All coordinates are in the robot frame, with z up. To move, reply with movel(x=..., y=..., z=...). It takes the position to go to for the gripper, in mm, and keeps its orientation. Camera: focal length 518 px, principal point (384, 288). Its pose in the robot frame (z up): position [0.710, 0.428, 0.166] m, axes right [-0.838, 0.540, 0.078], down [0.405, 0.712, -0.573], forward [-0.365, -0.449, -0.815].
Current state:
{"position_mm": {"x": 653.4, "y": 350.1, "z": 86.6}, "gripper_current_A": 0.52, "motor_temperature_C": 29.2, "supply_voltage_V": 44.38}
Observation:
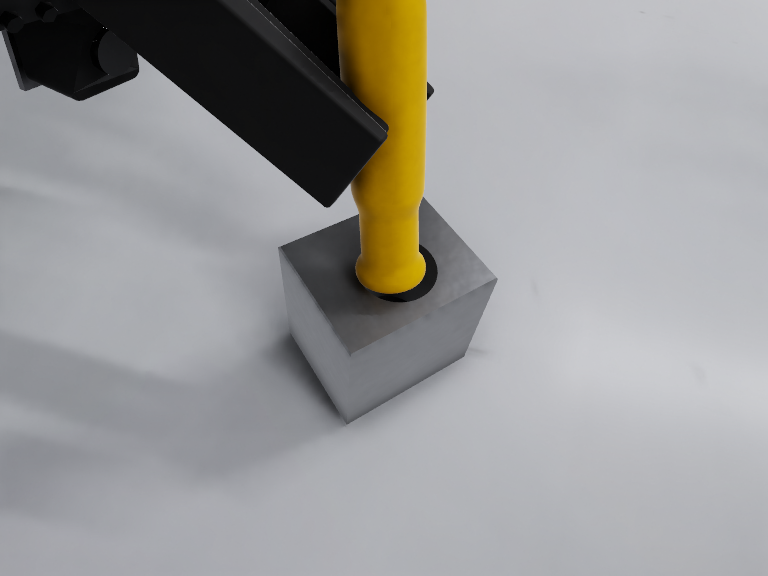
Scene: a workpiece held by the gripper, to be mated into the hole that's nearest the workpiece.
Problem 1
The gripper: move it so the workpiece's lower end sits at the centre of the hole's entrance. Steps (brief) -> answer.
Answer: Now at {"x": 653.4, "y": 350.1, "z": 86.6}
Move by {"x": -3.8, "y": -2.0, "z": -2.4}
x: 653.4 - 3.8 = 649.6
y: 350.1 - 2.0 = 348.1
z: 86.6 - 2.4 = 84.2
Answer: movel(x=649.6, y=348.1, z=84.2)
